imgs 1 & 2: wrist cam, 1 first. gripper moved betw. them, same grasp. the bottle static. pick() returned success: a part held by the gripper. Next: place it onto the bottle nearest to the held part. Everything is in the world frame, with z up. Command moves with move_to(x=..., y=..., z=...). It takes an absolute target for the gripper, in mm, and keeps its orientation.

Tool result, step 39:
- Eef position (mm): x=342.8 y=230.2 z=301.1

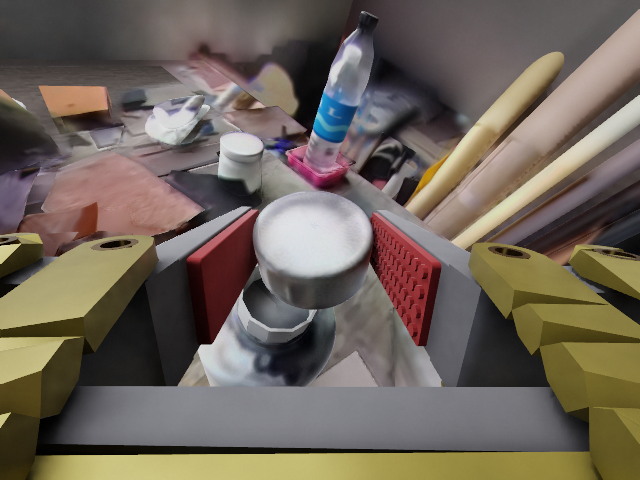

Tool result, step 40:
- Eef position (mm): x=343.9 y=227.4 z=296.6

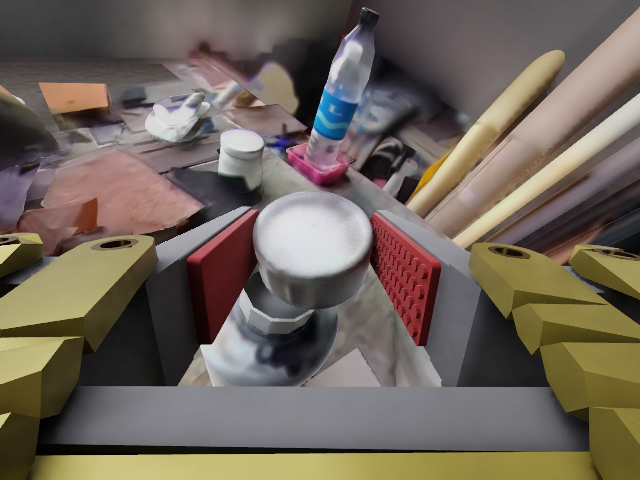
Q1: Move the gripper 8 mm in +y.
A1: move_to(x=343.9, y=235.4, z=296.6)
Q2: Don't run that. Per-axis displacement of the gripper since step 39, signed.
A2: x=1.1 y=-2.8 z=-4.5
